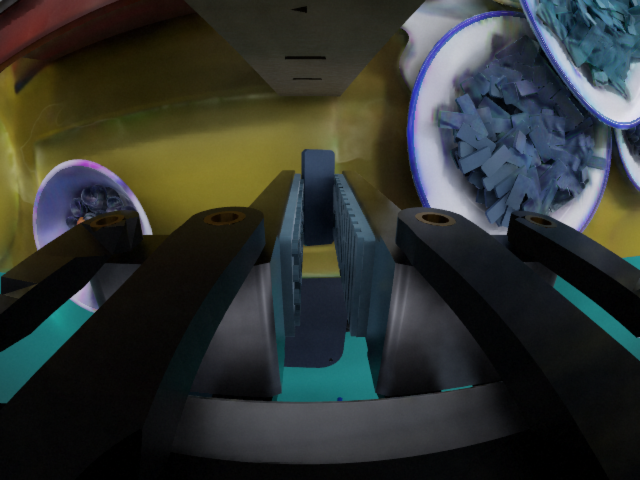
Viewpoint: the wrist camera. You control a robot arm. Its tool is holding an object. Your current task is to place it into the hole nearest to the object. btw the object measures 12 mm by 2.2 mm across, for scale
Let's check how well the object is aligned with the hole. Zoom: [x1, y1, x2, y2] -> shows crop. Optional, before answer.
[150, 30, 430, 310]
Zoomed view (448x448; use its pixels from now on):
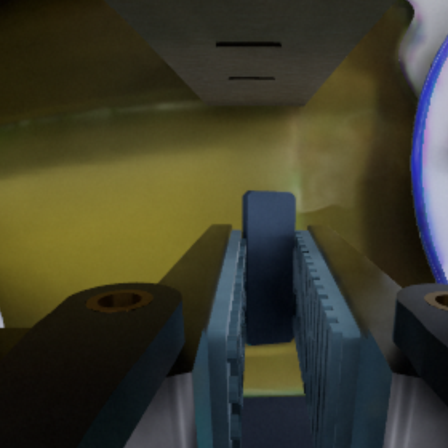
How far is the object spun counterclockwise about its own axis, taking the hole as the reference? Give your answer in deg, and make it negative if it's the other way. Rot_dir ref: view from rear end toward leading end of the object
-20.5
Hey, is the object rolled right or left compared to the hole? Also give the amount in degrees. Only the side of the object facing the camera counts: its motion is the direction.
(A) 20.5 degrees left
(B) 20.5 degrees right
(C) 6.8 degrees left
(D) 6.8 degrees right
B
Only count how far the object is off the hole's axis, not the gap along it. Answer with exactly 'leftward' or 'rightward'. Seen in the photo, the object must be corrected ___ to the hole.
leftward
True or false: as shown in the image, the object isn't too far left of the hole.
True
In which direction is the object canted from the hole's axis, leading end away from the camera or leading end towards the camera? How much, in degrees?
Away, 7.1 degrees
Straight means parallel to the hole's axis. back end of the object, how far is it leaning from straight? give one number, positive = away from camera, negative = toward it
-7.1°
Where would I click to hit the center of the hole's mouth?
[248, 44]
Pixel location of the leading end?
[270, 190]
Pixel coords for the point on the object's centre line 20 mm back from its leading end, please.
[269, 281]
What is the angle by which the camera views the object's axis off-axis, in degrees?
86.1 degrees
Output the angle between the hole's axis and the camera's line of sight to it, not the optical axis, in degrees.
76.7 degrees
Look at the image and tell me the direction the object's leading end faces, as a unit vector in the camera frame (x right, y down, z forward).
[0.00, -0.98, -0.22]
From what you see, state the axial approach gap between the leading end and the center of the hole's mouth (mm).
32.7 mm
